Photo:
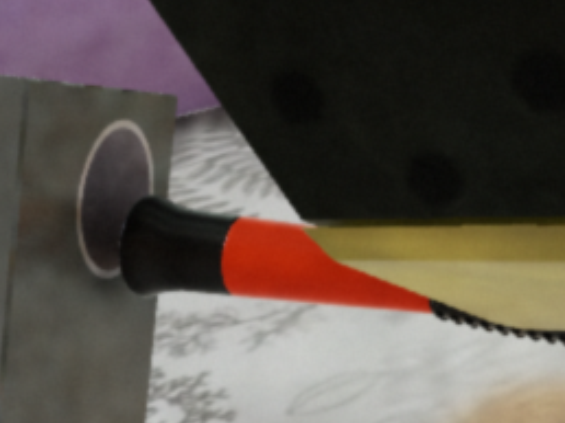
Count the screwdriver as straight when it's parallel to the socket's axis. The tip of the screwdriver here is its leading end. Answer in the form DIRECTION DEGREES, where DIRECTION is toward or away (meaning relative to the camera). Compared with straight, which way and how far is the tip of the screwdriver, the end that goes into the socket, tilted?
away 4

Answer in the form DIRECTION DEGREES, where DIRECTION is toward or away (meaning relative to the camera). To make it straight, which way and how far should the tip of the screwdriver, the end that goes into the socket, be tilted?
toward 4

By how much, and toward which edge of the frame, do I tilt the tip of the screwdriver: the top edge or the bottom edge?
2° toward the top edge

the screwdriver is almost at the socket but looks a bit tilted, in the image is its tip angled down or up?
its tip is angled down.

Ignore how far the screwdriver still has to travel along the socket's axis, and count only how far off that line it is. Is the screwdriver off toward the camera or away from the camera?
away from the camera

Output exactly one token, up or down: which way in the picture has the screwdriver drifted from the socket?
down

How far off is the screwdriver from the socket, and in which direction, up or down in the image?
6 mm down

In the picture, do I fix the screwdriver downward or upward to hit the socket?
Fix it upward in the picture.
